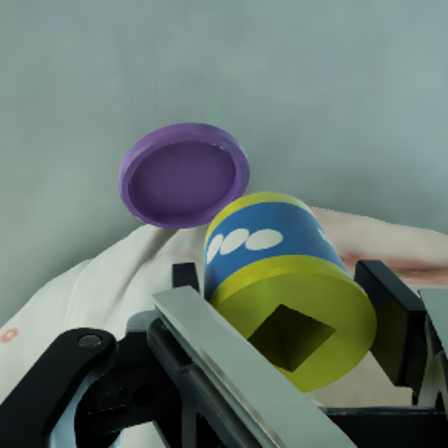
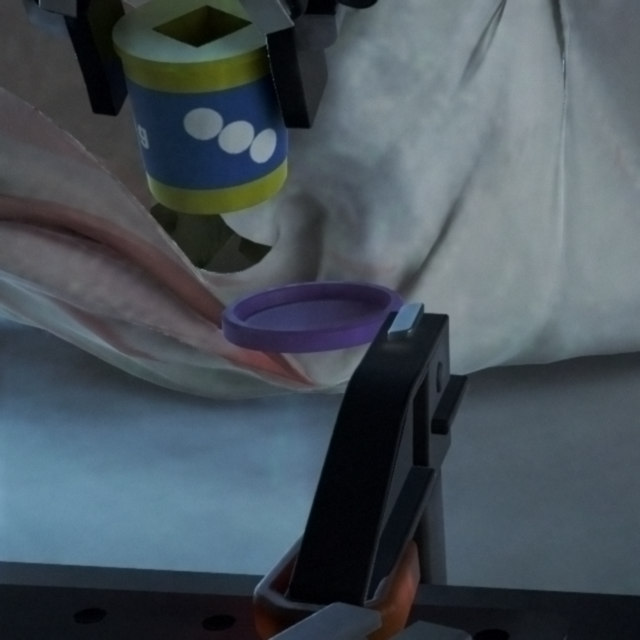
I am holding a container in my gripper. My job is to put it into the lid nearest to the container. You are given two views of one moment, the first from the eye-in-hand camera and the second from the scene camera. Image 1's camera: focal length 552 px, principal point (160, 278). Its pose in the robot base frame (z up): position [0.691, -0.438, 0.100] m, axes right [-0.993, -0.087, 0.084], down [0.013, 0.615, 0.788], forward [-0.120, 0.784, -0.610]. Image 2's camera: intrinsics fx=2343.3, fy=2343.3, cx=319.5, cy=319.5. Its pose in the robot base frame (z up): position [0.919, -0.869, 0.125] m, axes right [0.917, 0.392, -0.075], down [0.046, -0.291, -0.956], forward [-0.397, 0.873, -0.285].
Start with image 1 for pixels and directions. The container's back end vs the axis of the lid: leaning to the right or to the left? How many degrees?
Left, 1°
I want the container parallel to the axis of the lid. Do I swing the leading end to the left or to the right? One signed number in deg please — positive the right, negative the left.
-1
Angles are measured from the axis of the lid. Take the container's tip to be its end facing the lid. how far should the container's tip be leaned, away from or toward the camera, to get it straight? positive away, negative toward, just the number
-15°
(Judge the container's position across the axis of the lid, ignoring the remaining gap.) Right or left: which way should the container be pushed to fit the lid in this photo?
It should be pushed to the left.
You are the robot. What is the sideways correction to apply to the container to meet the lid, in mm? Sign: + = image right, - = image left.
-22.8 mm
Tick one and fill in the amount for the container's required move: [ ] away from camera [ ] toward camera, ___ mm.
Away from camera, 4.0 mm
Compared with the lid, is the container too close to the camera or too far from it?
Too close
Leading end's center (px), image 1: (260, 239)
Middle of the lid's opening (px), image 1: (184, 186)
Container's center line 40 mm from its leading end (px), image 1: (281, 319)
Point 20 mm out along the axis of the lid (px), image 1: (190, 223)
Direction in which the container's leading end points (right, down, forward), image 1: [-0.01, -0.62, 0.78]
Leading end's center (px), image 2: (218, 182)
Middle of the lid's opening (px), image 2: (312, 305)
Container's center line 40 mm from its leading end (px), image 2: (203, 51)
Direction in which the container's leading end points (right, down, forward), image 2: [0.08, 0.85, 0.52]
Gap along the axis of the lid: 37.6 mm
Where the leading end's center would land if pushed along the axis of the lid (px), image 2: (230, 313)
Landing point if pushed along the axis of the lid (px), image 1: (241, 165)
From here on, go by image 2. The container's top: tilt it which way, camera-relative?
Away from the camera.
